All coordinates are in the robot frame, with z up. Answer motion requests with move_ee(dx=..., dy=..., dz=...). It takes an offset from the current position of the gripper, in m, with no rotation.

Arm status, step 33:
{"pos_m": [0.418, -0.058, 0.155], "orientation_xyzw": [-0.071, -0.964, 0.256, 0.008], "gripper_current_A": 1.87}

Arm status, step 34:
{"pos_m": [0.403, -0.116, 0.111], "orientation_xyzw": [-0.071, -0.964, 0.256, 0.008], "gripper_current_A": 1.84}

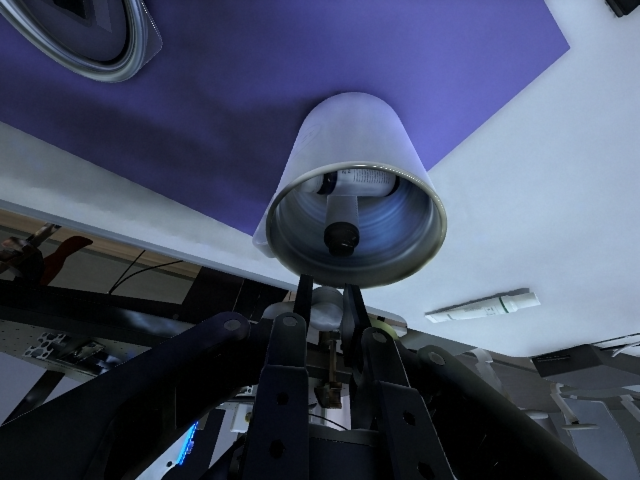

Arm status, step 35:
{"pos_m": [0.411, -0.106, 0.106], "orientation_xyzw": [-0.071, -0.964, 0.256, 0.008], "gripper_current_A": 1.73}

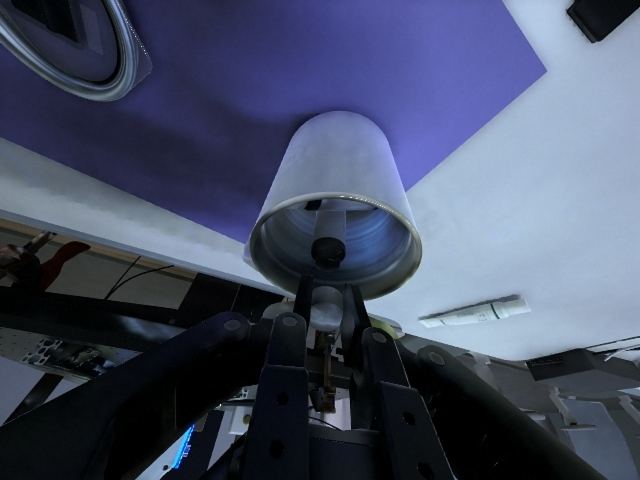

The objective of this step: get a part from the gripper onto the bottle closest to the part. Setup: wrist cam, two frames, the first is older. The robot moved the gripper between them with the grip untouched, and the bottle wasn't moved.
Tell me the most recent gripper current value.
1.73 A

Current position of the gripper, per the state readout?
[0.411, -0.106, 0.106]

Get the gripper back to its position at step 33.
move_ee(dx=0.007, dy=0.048, dz=0.049)

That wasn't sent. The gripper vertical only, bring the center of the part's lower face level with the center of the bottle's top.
move_ee(dx=0.000, dy=0.000, dz=-0.024)
